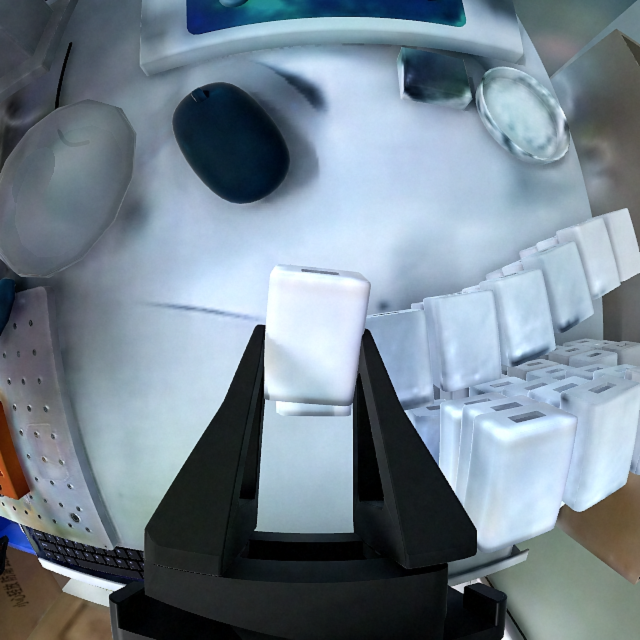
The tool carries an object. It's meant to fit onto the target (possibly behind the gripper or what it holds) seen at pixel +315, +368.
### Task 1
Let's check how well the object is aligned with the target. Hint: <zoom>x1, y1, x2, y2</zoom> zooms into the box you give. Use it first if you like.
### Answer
<zoom>170, 130, 470, 430</zoom>
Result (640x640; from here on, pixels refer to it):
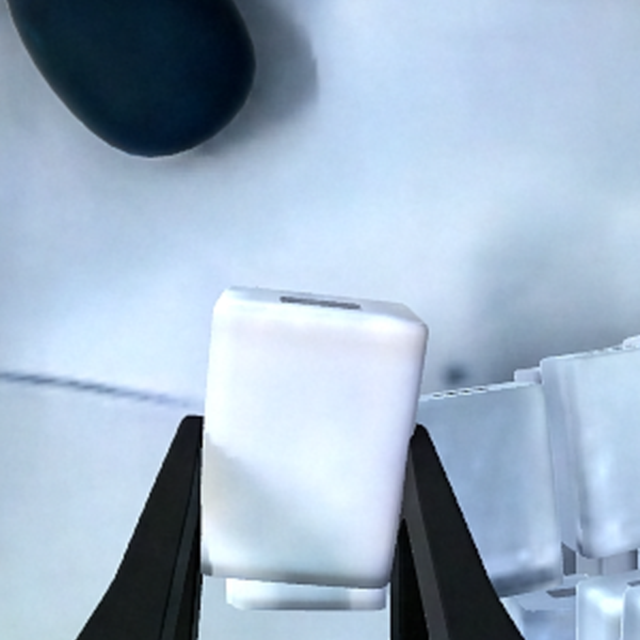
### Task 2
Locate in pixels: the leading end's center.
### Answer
(304, 413)
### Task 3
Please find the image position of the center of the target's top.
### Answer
(309, 509)
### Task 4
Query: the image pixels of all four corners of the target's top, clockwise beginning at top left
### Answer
(231, 401), (384, 399), (383, 609), (237, 611)
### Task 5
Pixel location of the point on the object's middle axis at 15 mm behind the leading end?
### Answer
(306, 443)
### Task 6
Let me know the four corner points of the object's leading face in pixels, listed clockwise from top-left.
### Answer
(226, 283), (408, 302), (373, 527), (210, 514)
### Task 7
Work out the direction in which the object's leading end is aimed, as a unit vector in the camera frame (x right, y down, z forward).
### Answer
[-0.04, -0.32, 0.95]
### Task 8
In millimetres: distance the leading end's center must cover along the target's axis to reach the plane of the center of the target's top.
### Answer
Can't tell exactly from nearly end-on: roughly 9 to 24 mm. A look from the side would help.
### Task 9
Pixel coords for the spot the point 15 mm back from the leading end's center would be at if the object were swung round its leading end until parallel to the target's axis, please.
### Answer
(304, 419)
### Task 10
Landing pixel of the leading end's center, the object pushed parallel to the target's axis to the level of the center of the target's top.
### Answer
(304, 409)
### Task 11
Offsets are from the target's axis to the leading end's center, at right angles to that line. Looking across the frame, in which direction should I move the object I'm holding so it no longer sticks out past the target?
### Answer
To the right.
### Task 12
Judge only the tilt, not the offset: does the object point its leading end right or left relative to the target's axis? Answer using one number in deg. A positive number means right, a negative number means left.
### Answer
-1
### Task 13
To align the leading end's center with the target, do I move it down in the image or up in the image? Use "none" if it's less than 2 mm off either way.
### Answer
Down
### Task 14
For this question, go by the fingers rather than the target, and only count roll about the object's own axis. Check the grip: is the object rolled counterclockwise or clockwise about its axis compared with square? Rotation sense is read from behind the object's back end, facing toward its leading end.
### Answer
Clockwise
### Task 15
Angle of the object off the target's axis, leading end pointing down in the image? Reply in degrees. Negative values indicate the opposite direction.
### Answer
-16
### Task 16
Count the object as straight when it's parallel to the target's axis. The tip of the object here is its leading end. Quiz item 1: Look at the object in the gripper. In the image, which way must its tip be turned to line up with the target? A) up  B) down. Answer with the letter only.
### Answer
B
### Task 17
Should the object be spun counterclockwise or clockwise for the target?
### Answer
Counterclockwise
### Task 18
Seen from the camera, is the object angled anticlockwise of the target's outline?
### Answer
No
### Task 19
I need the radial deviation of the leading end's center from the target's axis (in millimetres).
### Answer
20.8
